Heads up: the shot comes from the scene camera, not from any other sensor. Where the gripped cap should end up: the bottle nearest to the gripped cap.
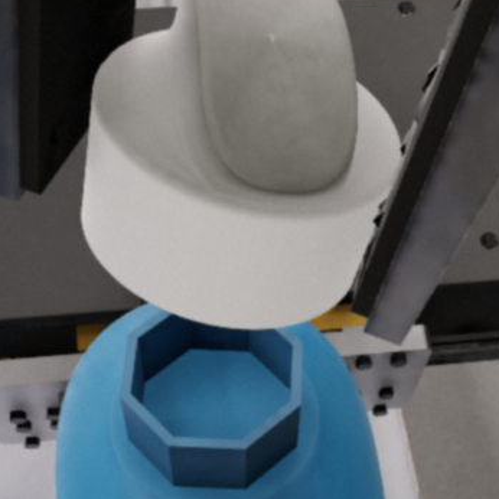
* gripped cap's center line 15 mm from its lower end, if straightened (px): [220, 136]
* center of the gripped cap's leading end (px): [223, 231]
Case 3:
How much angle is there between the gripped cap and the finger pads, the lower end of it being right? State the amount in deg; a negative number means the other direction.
0
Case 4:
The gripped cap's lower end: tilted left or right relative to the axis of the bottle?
left
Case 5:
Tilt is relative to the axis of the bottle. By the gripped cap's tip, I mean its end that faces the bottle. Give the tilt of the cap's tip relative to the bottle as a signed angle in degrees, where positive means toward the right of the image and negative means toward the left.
-13°
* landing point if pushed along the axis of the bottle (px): [228, 376]
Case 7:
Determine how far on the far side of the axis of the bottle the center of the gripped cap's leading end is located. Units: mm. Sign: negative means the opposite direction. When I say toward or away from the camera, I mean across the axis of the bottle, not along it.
-1.3
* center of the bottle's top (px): [213, 369]
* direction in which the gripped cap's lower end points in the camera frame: [-0.26, 0.66, 0.70]
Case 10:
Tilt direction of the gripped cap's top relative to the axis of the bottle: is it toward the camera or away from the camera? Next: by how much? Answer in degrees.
12 deg away
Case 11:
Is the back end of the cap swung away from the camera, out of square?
Yes
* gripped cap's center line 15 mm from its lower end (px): [251, 118]
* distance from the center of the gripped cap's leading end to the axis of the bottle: 2.5 mm
